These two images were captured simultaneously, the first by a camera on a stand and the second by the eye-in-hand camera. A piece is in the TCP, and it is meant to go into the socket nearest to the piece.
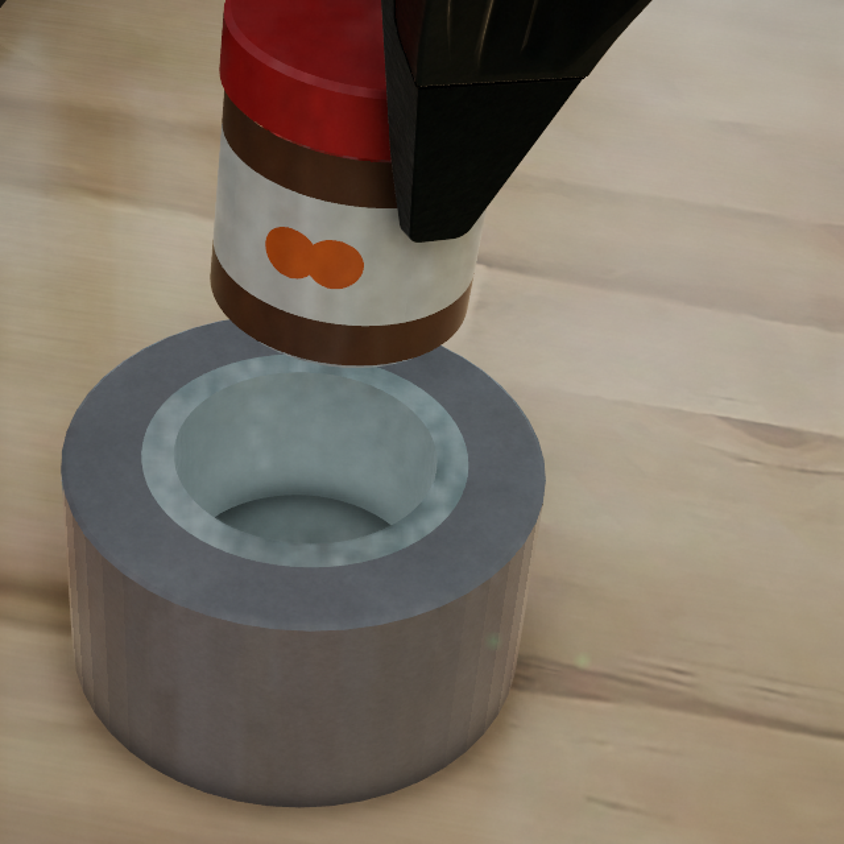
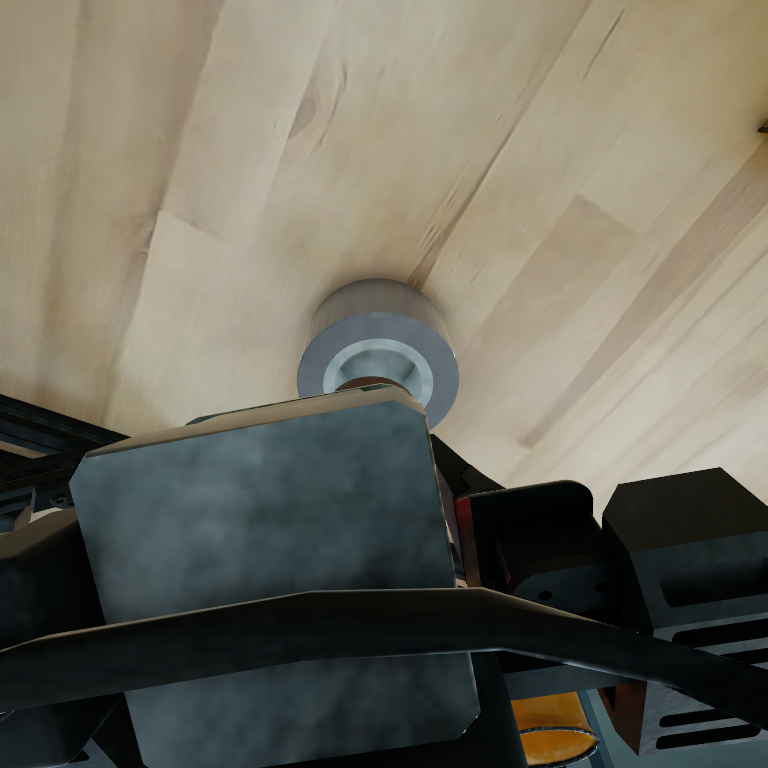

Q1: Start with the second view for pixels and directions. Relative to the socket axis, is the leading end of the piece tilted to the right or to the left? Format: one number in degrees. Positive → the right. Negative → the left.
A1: -0.8
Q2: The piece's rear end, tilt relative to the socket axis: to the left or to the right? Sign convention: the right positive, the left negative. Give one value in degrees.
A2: 0.8
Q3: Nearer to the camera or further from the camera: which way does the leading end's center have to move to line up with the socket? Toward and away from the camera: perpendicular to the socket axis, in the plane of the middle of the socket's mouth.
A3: further
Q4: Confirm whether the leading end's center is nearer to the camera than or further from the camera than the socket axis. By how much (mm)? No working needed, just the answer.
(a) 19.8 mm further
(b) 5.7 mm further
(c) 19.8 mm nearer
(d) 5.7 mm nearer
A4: d
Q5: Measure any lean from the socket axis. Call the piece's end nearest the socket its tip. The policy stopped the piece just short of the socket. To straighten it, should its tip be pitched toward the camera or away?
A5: Its tip should be pitched toward the camera.
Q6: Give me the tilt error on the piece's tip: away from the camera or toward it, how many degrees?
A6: Away from the camera, 3.2°
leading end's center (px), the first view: [338, 295]
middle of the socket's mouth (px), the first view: [306, 453]
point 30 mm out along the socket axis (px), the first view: [313, 318]
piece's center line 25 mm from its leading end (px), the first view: [355, 170]
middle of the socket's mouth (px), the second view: [378, 387]
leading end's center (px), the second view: [371, 414]
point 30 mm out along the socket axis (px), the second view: [379, 422]
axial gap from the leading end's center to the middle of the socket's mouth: 31.0 mm
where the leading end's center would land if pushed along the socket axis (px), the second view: [370, 378]
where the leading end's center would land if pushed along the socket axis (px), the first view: [330, 434]
